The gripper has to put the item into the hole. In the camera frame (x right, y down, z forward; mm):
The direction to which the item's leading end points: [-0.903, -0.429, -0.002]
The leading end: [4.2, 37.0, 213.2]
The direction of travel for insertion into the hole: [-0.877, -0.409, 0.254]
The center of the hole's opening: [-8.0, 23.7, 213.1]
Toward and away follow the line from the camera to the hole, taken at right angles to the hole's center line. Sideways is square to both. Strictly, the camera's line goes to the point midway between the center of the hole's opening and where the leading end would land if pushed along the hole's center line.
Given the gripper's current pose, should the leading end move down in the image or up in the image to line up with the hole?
up
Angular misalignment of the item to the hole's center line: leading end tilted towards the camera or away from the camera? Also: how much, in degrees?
towards, 15°
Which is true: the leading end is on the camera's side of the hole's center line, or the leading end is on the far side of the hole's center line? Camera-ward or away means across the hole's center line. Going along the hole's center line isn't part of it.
far side
